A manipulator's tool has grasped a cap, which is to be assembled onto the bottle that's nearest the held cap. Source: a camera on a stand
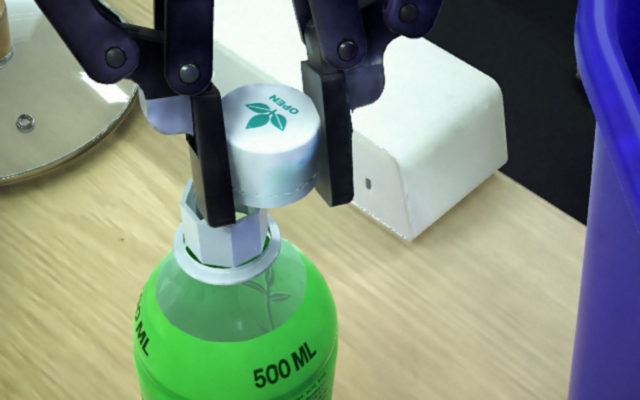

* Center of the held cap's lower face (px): [266, 171]
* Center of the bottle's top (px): [223, 196]
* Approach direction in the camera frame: [0.01, 0.69, 0.73]
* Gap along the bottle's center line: 6.7 mm
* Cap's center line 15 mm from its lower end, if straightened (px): [264, 133]
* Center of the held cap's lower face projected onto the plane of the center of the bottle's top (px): [267, 188]
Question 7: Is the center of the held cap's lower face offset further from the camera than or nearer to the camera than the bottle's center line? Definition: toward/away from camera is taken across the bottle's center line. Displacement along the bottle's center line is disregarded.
Further
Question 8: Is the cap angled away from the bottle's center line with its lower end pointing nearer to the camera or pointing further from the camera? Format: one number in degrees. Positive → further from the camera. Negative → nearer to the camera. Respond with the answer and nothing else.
-2
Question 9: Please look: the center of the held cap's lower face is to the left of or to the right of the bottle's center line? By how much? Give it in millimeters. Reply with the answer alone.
Right, 12.7 mm
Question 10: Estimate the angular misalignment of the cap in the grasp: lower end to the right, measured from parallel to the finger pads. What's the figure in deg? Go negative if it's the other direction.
0
